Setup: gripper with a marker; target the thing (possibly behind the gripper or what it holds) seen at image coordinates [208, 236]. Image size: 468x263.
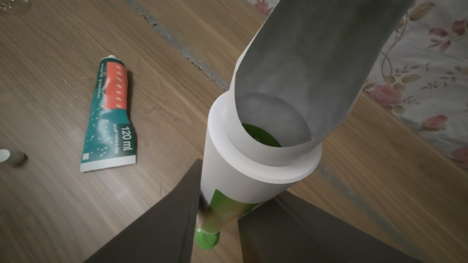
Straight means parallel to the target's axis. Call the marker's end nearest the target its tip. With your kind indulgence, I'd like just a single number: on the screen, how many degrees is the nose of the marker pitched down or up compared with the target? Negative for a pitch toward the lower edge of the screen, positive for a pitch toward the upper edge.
-10°

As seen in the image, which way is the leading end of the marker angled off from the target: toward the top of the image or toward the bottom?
bottom

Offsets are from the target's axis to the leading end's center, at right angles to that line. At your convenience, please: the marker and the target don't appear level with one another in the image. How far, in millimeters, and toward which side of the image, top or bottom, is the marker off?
Toward the top, 11 mm
